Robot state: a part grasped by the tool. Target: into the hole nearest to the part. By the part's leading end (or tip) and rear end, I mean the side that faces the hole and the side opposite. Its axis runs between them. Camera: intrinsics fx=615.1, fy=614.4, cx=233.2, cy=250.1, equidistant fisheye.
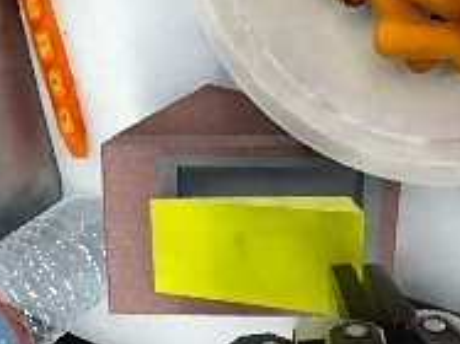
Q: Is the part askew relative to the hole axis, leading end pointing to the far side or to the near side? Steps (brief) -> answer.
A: Leading end at [250, 244]
20 mm back along its center line: [252, 261]
If it were straight, that would be at [252, 266]
The difference has a component of 4.5 px to the near side
At about 3.38 px/mm, that's 4.5 / 3.38 = 1.3 mm
Its rear end leans asin(1.3 / 20) = 4° that way, so its leading end points to the far side
Answer: Far side

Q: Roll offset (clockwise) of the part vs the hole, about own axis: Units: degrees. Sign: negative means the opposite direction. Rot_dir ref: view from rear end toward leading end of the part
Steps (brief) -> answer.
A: Across its leading end, its midline runs from [152, 245] to [347, 243]
Matched to the hole, that would run from [152, 243] to [347, 245]
So it's rolled about 2° counterclockwise
Answer: -2

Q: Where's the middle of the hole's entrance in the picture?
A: [270, 216]

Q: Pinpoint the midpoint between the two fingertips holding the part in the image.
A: [352, 296]

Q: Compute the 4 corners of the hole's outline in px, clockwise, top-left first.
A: [177, 165], [365, 169], [358, 264], [178, 262]

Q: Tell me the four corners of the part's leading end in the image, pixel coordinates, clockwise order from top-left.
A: [150, 198], [349, 196], [346, 288], [154, 291]

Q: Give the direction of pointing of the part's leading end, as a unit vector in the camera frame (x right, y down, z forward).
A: [0.00, -0.25, 0.97]

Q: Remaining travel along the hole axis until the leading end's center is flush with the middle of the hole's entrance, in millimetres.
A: Hard to tell from this far: about 18 to 41 mm. A closer look would help.

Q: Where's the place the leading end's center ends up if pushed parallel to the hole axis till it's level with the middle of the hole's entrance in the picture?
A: [247, 217]

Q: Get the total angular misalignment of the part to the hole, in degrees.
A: 4
